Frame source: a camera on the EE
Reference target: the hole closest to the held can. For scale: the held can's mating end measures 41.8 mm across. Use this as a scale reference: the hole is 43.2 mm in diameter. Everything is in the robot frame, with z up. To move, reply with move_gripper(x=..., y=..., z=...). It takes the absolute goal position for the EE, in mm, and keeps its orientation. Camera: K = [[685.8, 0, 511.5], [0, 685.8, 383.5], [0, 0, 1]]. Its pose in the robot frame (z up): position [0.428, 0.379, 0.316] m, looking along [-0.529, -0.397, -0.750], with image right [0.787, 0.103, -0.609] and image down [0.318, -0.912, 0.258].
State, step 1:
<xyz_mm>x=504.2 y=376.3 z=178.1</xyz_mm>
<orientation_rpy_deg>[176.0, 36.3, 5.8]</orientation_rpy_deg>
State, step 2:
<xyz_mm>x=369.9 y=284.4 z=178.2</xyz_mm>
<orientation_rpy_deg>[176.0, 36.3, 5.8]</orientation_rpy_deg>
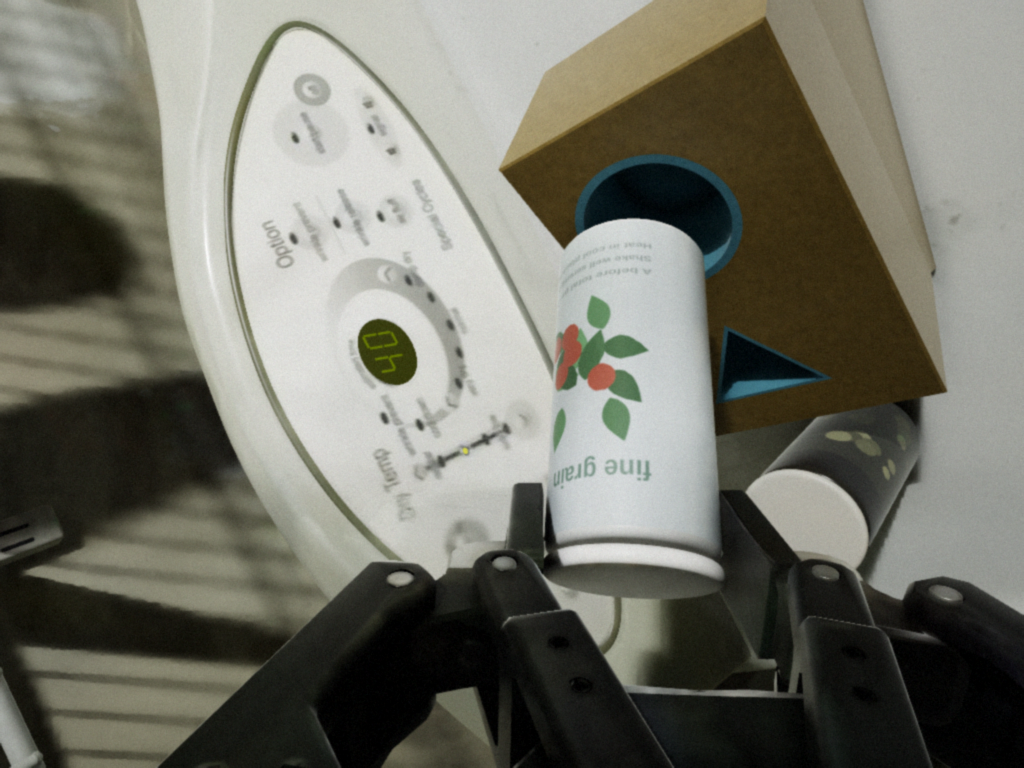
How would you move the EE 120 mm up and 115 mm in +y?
move_gripper(x=369.9, y=399.4, z=298.2)
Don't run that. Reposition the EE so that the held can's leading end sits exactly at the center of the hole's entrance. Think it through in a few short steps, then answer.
Now at x=369.9 y=284.4 z=178.2
Move by x=1.5 y=9.5 z=-9.3
x: 369.9 + 1.5 = 371.4
y: 284.4 + 9.5 = 293.9
z: 178.2 - 9.3 = 168.9
So: move_gripper(x=371.4, y=293.9, z=168.9)
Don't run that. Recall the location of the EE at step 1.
x=504.2 y=376.3 z=178.1
